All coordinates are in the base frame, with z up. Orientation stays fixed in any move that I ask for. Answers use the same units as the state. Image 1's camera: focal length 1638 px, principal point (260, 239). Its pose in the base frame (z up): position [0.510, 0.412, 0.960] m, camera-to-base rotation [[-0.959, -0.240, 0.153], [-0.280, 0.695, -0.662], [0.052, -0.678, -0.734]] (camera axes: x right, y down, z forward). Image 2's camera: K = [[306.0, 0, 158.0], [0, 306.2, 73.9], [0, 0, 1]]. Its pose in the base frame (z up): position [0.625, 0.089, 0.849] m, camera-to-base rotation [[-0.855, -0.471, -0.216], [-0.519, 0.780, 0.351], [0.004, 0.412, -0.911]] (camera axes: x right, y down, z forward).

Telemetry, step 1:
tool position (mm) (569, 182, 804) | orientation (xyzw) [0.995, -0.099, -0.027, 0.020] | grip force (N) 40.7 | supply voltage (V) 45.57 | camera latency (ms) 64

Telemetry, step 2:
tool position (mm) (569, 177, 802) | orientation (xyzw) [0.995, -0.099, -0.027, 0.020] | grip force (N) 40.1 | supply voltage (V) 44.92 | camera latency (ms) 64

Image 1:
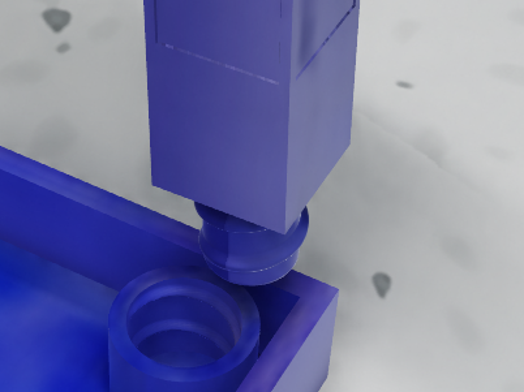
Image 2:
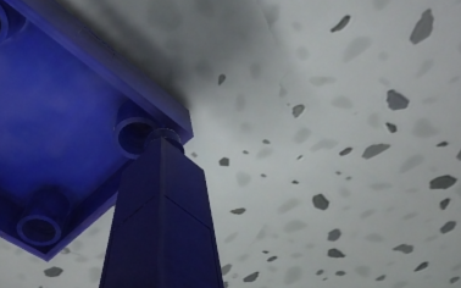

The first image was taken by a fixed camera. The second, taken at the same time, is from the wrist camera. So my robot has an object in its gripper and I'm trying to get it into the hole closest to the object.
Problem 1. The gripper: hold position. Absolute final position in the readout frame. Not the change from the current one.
(569, 177, 802)
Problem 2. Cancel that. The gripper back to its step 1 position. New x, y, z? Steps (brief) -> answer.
Now at (569, 177, 802)
Move by (0, 5, 2)
x: 569 + 0 = 569
y: 177 + 5 = 182
z: 802 + 2 = 804
Final answer: (569, 182, 804)
